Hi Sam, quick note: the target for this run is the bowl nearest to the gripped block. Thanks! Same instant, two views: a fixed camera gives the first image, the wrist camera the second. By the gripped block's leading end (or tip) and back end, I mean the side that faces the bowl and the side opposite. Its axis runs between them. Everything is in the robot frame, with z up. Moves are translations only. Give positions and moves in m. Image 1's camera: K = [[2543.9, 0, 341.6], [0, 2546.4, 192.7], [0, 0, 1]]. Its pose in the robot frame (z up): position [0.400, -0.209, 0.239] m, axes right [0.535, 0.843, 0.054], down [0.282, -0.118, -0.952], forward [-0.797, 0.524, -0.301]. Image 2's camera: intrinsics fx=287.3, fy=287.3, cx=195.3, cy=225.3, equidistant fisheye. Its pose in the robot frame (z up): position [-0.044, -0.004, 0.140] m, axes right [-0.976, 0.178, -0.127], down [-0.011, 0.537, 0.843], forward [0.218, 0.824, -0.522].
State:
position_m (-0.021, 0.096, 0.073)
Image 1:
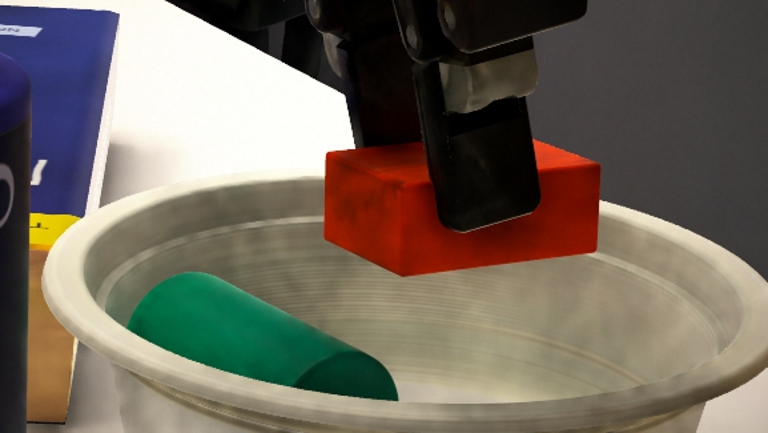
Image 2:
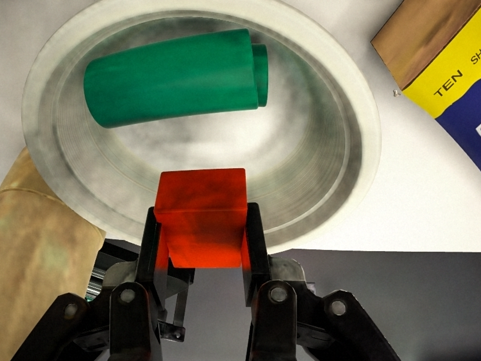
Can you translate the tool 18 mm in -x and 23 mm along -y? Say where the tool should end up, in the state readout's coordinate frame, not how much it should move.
(-0.039, 0.073, 0.073)

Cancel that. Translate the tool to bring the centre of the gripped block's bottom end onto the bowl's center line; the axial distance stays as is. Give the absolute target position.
(-0.017, 0.081, 0.073)
